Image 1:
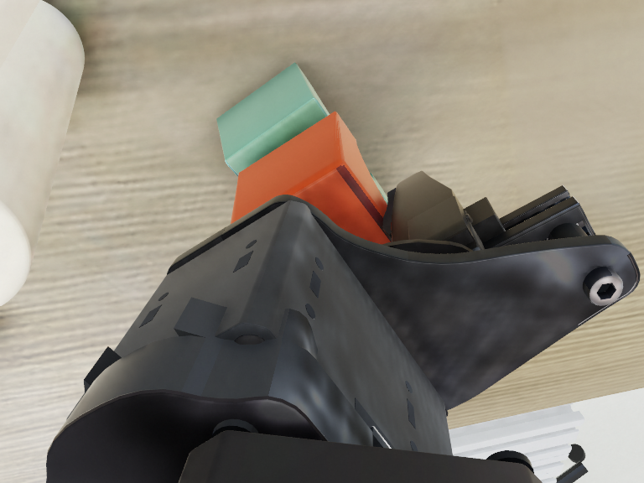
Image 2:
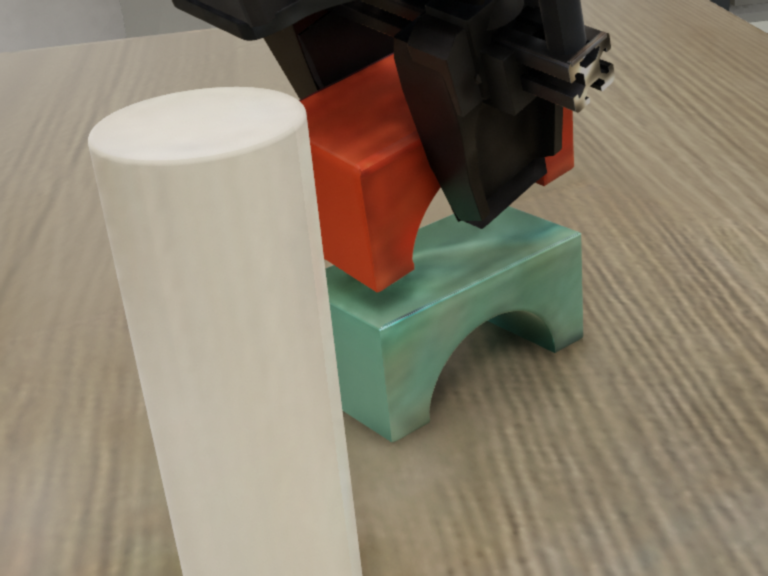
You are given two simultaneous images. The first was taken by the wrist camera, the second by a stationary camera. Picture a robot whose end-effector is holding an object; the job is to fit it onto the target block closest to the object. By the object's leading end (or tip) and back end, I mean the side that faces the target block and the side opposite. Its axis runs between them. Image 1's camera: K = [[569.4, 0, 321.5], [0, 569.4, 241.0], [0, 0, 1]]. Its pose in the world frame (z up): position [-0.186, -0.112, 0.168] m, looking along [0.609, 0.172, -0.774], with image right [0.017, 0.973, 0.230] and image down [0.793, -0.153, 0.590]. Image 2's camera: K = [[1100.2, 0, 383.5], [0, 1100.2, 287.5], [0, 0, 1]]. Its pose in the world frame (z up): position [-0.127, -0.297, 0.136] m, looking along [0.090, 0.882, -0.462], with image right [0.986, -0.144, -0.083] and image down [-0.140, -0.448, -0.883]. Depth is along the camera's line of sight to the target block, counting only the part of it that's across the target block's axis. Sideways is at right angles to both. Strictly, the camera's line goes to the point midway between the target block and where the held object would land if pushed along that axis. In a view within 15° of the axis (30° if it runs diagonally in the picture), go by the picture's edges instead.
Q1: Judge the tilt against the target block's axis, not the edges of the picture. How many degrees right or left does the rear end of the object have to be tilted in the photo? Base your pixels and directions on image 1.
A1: 9.2° right.
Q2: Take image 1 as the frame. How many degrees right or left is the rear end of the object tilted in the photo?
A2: 9.2° left.
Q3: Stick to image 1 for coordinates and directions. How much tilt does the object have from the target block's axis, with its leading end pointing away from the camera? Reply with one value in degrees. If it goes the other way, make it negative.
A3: 6.0
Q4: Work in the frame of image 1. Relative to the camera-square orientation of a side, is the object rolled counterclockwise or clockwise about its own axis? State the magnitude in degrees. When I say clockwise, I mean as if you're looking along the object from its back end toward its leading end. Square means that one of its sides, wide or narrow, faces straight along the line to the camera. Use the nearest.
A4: counterclockwise, 25.5 degrees
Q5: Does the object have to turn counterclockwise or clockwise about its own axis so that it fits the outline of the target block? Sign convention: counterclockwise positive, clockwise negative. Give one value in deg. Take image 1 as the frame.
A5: -1.7
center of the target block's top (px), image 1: (325, 201)
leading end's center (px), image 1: (347, 220)
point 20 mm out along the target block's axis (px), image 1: (342, 240)
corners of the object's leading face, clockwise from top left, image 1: (238, 172), (335, 109), (442, 263), (356, 308)
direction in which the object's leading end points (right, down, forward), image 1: [-0.04, -0.57, 0.82]
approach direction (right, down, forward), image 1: [-0.23, -0.59, 0.77]
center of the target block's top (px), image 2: (441, 255)
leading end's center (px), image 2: (431, 200)
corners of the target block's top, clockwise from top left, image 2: (291, 281), (489, 196), (584, 231), (380, 329)
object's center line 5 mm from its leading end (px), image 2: (430, 181)
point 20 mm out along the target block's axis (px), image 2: (435, 171)
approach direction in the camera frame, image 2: [0.08, 0.88, 0.46]
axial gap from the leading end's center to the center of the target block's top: 1.2 cm
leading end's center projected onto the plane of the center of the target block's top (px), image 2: (435, 249)
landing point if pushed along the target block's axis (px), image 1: (336, 198)
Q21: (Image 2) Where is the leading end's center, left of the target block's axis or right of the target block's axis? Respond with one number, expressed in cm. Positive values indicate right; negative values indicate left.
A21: -0.1
